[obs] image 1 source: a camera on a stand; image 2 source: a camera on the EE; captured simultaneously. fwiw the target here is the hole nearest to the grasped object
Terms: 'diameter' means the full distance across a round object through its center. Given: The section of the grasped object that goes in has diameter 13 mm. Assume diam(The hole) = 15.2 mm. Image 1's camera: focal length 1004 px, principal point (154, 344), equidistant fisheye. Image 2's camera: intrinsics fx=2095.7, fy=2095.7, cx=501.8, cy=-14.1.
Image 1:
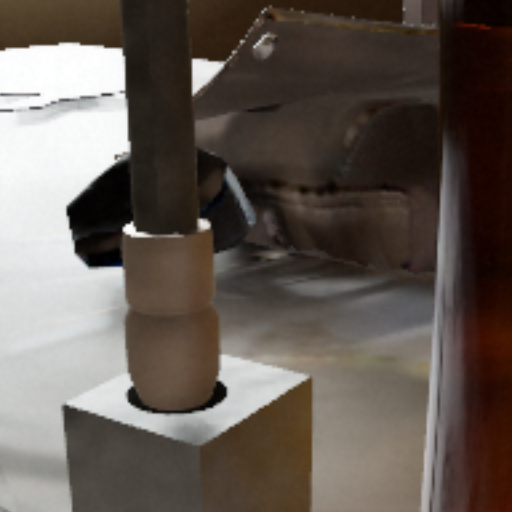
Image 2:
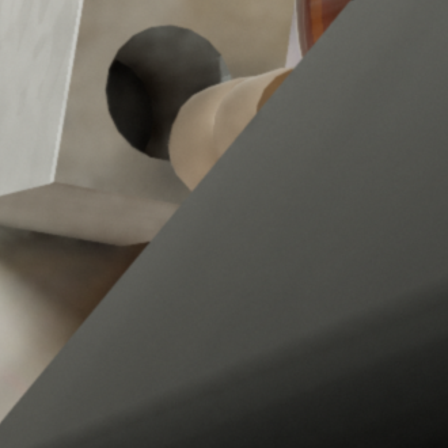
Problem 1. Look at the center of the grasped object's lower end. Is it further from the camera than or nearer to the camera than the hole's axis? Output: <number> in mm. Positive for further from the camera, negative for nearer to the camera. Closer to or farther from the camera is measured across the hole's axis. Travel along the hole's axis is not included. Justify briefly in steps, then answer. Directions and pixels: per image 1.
Image 1: leading end at (176, 402), hole at (176, 392)
Image 2: leading end at (206, 149), hole at (170, 92)
Let g be the gap along the axis, d the offset away from image 1's camera, and s the offset to the right in image 1
s ≈ -0.2 mm
In image 1 it looks -1.4 mm out along the axis: 0.91 g + 0.4 d = -1.4
In image 2 it looks 7.3 mm across the axis (down is positive): -0.98 d - 0.21 s = 7.3
Solving: g = 1.7 mm, d = -7.4 mm
Answer: -7.4
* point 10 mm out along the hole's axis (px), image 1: (173, 330)
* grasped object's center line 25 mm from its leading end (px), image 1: (167, 231)
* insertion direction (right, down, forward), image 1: [0.05, 0.93, 0.36]
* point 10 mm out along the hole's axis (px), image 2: (206, 81)
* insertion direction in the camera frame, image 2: [-0.52, 0.16, 0.84]
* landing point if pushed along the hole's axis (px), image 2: (200, 151)
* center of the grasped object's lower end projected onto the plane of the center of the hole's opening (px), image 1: (176, 413)
